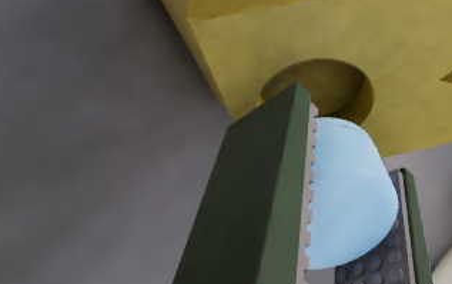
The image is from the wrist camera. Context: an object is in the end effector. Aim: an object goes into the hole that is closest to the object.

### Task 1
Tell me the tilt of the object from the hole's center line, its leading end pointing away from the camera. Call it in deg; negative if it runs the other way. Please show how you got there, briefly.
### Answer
If it were straight, the object would be seen about 53° from end-on
It's seen about 42° from end-on
Its tail end leans 53 - 42 = 11° towards the camera, so its leading end points away from the camera
Final answer: 11
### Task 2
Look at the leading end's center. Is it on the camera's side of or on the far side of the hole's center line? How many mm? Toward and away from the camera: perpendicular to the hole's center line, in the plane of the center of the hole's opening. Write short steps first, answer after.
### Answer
Leading end at (316, 168), hole at (317, 105)
Gap along the axis ≈ 16.9 mm
Pushed straight in, it lands at (309, 120)
Its miss has a component of 13.6 px away from the camera
Scale that way ≈ 2.52 px/mm
Offset = 13.6 / 2.52 = 5.4 mm
Final answer: 5.4 mm to the far side
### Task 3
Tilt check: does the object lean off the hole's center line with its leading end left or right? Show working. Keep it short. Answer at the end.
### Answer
Leading end at (316, 168)
10 mm back along its center line: (325, 196)
If it were straight, that would be at (322, 201)
The difference has a component of 3.8 px right
At about 4.27 px/mm, that's 3.8 / 4.27 = 0.9 mm
Its tail end leans asin(0.9 / 10) = 5° that way, so its leading end points left
Final answer: left
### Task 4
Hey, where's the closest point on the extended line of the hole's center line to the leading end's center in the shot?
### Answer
(326, 152)
